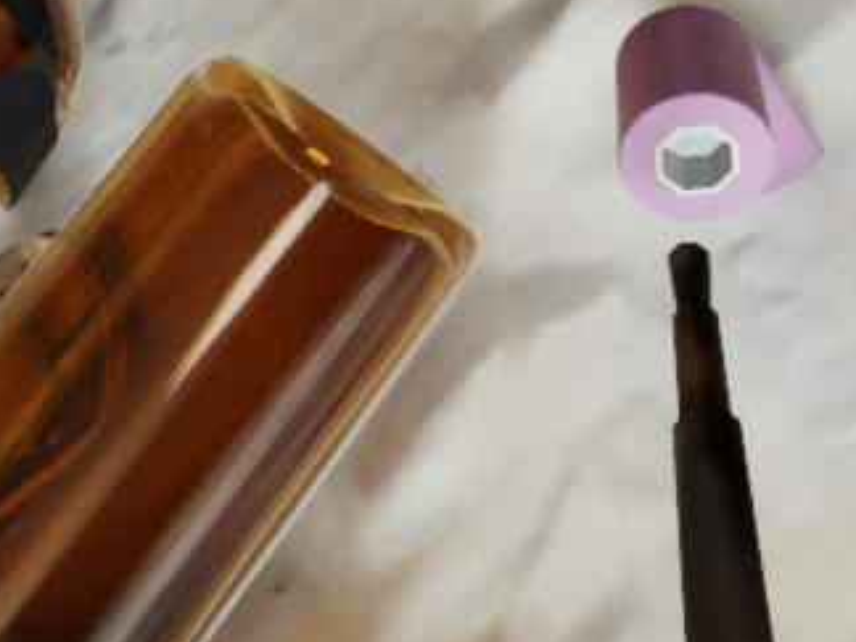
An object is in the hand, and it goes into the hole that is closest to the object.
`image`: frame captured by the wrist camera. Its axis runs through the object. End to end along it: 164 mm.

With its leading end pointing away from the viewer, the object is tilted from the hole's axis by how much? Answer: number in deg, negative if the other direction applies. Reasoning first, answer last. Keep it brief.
If it were straight, the object would be seen about 40° from end-on
It's seen about 27° from end-on
Its tail end leans 40 - 27 = 13° toward the viewer, so its leading end points away from the viewer
=> +13

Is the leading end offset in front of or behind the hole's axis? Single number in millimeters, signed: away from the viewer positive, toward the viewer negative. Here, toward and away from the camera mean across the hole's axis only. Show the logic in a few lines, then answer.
Leading end at (688, 258), hole at (697, 160)
Gap along the axis ≈ 25.4 mm
Pushed straight in, it lands at (678, 163)
Its miss has a component of 0.2 px away from the viewer
Scale that way ≈ 4.7 px/mm
Offset = 0.2 / 4.7 = 0.0 mm
=> 0.0

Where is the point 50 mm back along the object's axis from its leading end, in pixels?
(708, 450)

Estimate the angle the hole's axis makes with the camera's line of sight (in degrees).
36°
